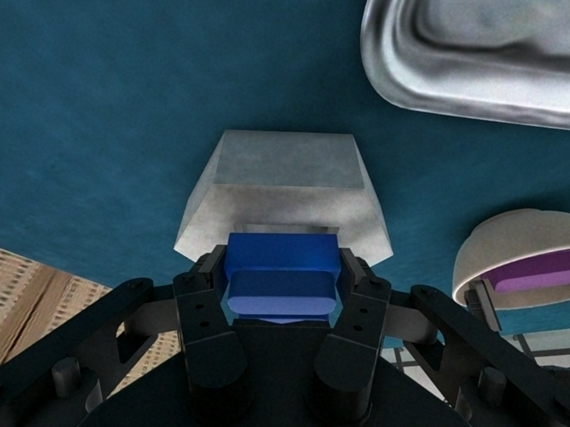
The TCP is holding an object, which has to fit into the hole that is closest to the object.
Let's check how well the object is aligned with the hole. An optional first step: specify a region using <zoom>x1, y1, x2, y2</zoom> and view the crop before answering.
<zoom>130, 140, 380, 390</zoom>
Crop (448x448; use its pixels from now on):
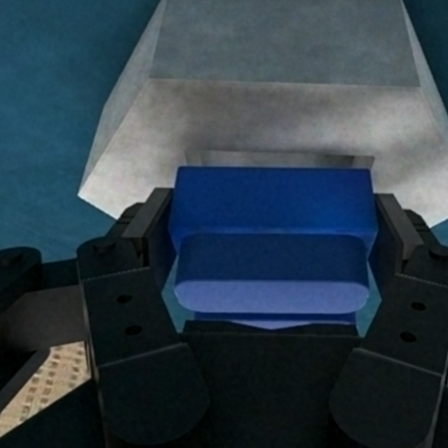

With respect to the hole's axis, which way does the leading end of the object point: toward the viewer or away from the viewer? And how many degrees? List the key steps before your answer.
If it were straight, the object would be seen about 62° from end-on
It's seen about 61° from end-on
Its back end leans 62 - 61 = 1° toward the viewer, so its leading end points away from the viewer
=> away, 1°

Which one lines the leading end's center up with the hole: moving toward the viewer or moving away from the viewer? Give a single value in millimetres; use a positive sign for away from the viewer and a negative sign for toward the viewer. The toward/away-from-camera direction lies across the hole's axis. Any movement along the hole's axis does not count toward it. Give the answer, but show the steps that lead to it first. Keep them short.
Leading end at (274, 214), hole at (276, 201)
Gap along the axis ≈ 8.6 mm
Pushed straight in, it lands at (274, 193)
Its miss has a component of 8.4 px toward the viewer
Scale that way ≈ 1.34 px/mm
Offset = 8.4 / 1.34 = 6.3 mm
=> 6.3

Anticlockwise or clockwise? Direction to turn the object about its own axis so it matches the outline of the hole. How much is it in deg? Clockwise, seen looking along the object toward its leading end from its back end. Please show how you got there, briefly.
Across its leading end, its midline runs from (190, 213) to (357, 215)
Matched to the hole, that would run from (190, 211) to (357, 216)
So it's rolled about 2° anticlockwise
=> clockwise, 2°

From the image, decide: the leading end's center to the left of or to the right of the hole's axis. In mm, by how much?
left, 0.9 mm

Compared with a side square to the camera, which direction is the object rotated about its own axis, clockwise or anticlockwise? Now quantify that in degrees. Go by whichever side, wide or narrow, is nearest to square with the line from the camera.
anticlockwise, 1°

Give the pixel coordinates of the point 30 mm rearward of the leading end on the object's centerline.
(272, 296)

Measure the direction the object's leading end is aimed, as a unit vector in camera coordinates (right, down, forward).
[0.01, -0.78, 0.63]

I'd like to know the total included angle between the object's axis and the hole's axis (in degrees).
1°
